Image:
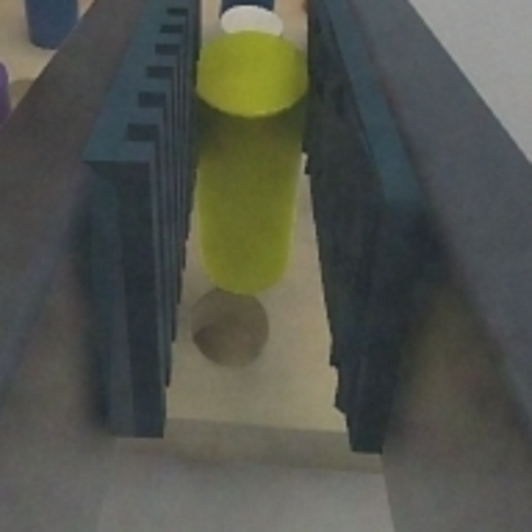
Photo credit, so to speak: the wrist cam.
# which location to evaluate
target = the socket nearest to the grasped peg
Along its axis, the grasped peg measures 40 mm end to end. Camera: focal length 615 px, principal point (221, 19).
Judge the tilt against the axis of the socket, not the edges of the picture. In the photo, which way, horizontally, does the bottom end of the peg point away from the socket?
Right

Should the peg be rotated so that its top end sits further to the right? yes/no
yes

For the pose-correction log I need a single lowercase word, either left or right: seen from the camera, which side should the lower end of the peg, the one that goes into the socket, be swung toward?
left

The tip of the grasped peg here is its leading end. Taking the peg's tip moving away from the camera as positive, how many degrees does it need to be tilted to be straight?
-6°

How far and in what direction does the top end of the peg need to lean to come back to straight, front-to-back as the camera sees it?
6° away from the camera

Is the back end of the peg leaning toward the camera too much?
Yes
